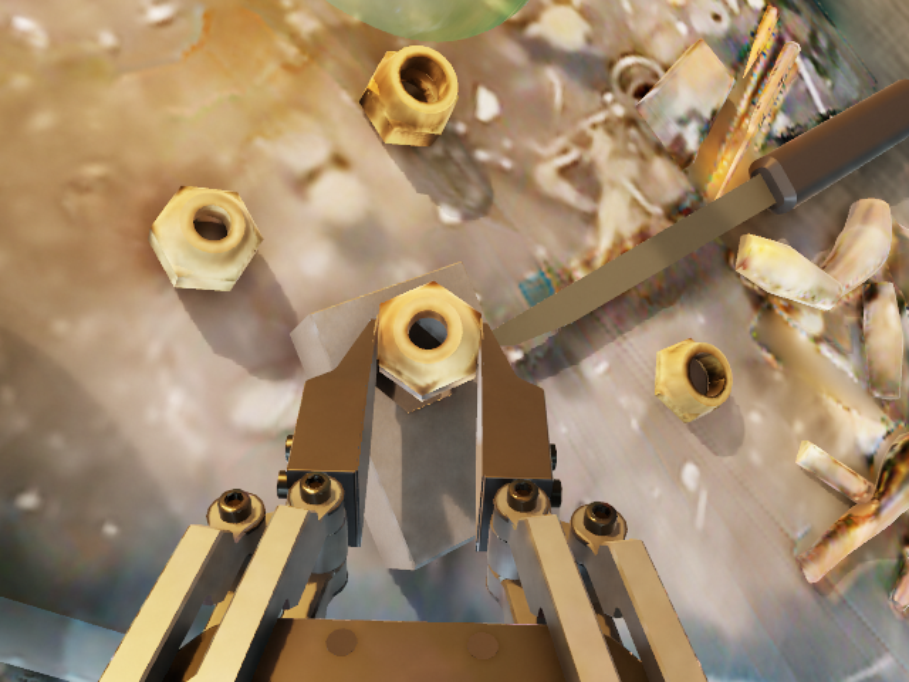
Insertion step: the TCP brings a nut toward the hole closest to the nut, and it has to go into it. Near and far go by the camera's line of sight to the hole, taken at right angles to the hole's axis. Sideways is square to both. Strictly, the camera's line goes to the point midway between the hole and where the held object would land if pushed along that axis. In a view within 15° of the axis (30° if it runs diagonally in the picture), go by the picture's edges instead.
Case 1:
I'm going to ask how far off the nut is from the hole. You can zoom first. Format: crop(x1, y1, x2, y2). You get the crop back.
crop(300, 250, 530, 480)
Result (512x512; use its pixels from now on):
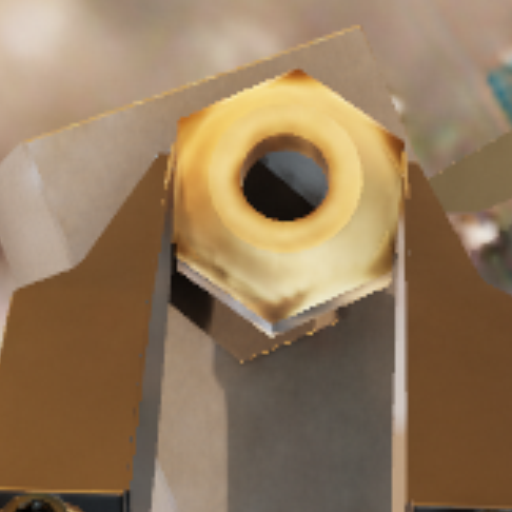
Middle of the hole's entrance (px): (253, 237)
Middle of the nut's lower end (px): (285, 213)
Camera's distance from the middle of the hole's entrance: 22.3 cm
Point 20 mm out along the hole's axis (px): (317, 200)
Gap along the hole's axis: 11.1 mm
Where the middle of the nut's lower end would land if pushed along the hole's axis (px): (250, 233)

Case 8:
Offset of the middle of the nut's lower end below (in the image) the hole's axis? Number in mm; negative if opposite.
-0.5

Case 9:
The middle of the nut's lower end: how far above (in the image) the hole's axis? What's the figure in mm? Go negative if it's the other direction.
0.5

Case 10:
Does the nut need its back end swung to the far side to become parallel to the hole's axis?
Yes

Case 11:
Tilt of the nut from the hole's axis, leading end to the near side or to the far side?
Far side

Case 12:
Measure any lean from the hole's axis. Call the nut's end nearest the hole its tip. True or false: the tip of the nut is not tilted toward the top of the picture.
True

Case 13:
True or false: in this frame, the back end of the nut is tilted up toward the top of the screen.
True
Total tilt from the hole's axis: 21°
